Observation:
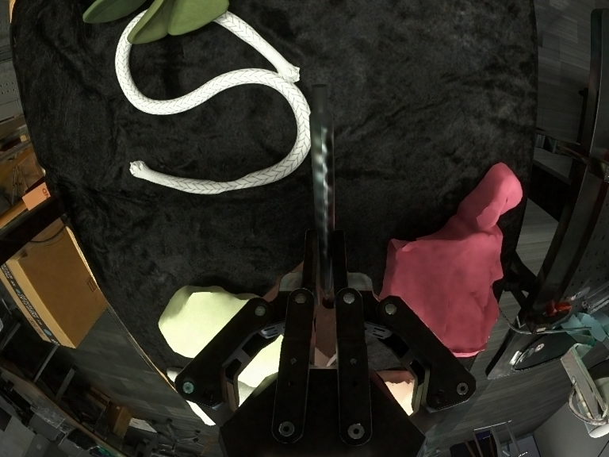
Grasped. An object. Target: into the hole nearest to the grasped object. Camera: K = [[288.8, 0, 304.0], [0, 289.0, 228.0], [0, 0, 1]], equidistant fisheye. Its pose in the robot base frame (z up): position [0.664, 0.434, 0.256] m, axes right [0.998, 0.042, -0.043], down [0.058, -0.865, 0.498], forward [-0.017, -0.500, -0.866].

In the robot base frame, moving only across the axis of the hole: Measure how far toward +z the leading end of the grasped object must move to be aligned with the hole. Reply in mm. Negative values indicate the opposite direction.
-3.5
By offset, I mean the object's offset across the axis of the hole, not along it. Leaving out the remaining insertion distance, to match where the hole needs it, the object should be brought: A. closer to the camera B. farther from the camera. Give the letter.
B
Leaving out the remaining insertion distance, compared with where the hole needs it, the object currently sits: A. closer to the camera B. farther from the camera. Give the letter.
A
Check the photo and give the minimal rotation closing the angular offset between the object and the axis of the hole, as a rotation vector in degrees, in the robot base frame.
[10, 2, -5]
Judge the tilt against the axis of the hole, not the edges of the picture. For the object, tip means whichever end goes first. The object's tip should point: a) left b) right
a
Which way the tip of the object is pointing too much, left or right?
It points too much to the right.
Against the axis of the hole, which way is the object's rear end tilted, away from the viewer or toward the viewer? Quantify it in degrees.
8.5 degrees away
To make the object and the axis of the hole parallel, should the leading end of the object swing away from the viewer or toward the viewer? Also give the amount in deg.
8.5 degrees away
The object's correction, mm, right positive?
2.6 mm
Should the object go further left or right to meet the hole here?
right
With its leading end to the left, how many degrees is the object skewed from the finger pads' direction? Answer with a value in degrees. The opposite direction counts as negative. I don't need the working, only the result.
0.7
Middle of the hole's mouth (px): (329,301)
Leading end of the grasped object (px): (326,298)
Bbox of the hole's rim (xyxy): [321, 294, 337, 309]
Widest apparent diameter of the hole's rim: 16 px
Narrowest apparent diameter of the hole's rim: 14 px
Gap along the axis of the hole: 14.5 mm
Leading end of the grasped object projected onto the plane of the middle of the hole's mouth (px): (325,306)
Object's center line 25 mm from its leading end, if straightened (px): (330,283)
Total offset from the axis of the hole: 5.1 mm
